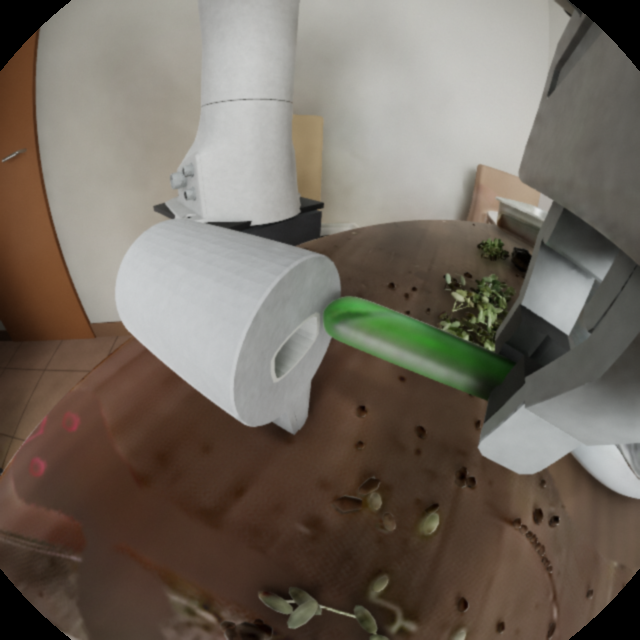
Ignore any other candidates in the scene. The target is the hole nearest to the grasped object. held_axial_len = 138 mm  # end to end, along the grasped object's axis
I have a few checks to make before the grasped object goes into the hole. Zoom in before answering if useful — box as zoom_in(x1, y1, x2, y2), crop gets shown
zoom_in(220, 120, 570, 470)
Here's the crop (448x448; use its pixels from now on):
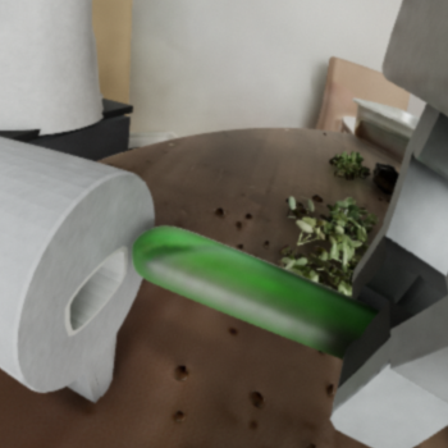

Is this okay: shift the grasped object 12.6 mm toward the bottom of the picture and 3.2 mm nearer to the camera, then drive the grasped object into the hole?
Yes. It's already straight, so go ahead.

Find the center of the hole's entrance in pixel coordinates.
(99, 289)

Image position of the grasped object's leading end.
(138, 242)

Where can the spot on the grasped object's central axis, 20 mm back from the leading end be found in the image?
(223, 277)

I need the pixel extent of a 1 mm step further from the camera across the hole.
1.9

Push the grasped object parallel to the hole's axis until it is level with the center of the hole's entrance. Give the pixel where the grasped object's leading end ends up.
(127, 238)

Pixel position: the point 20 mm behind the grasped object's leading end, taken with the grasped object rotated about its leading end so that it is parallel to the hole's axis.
(224, 276)
